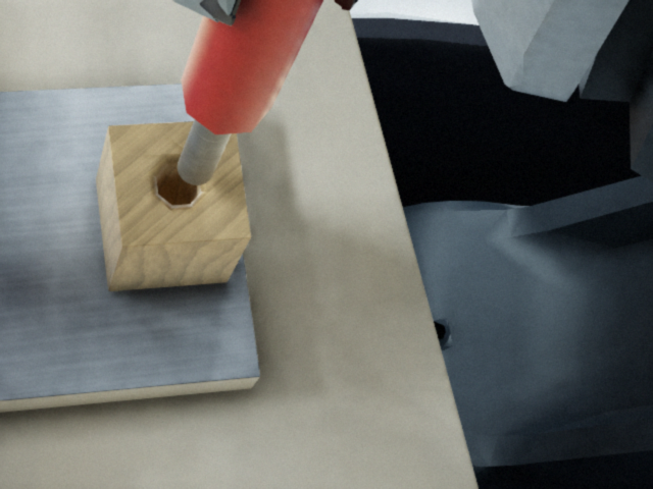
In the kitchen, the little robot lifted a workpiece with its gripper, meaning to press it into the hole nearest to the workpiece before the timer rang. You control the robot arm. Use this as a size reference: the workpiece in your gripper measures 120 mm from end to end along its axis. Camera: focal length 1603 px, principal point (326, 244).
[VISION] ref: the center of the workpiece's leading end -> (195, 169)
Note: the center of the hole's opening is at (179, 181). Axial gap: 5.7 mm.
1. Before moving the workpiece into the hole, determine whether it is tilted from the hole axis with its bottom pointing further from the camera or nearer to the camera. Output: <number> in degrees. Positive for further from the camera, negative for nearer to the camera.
-1

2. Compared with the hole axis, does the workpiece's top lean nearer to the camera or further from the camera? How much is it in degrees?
further, 1 degree

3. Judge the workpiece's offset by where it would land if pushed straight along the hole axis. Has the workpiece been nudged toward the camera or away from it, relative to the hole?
Away from it

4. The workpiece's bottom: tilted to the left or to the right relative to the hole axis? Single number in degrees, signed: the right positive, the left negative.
0

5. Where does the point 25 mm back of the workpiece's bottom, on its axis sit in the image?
(213, 124)

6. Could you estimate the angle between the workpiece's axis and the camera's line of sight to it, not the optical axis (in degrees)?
24 degrees

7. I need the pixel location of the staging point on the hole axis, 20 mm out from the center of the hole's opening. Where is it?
(192, 148)

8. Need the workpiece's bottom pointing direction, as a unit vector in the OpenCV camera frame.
[-0.23, 0.34, 0.91]

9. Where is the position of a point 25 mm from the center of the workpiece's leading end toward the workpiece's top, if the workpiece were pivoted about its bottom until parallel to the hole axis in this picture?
(212, 126)

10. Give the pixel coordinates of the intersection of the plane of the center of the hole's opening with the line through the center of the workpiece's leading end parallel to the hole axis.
(191, 178)
